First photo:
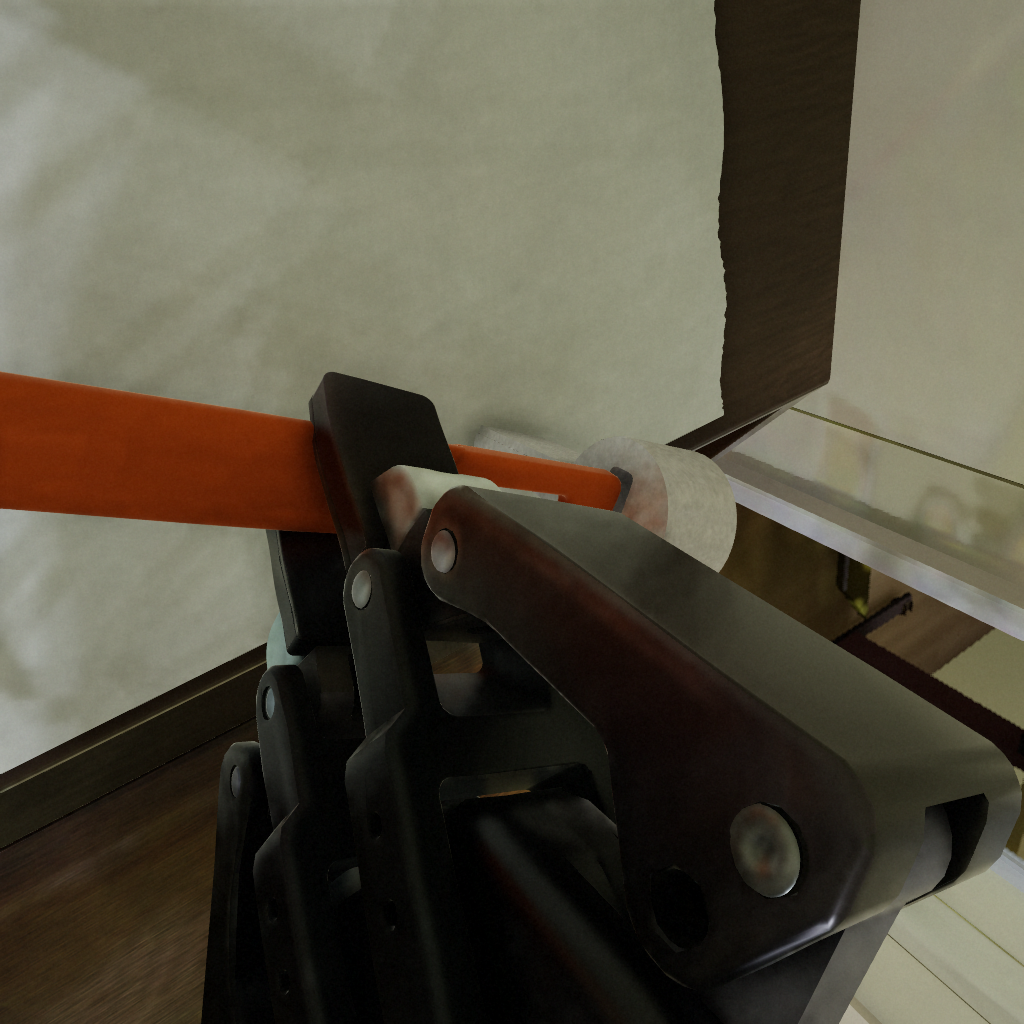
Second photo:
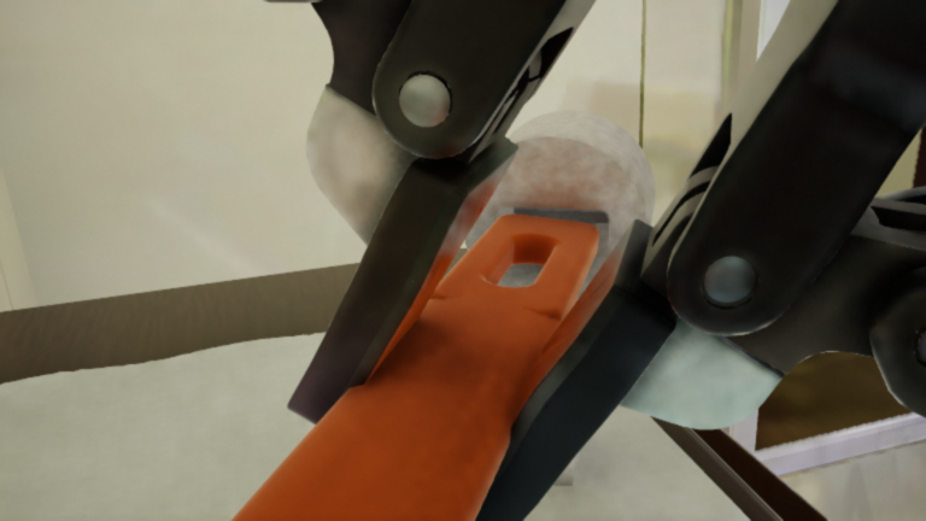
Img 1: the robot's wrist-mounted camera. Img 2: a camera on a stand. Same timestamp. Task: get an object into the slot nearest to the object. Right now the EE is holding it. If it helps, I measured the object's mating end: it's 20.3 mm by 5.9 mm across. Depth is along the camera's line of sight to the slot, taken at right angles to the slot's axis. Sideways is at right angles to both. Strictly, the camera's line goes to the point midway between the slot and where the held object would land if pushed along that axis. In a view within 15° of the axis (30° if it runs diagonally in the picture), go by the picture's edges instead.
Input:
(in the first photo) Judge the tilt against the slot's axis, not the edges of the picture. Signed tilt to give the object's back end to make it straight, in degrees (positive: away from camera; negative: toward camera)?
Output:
+3°
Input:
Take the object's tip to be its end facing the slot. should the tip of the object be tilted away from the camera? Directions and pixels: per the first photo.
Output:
no
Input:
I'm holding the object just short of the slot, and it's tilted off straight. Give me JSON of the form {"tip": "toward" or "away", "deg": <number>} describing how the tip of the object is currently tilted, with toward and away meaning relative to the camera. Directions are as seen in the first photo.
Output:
{"tip": "away", "deg": 3}
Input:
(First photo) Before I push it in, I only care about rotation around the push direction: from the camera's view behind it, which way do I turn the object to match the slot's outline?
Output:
Counterclockwise
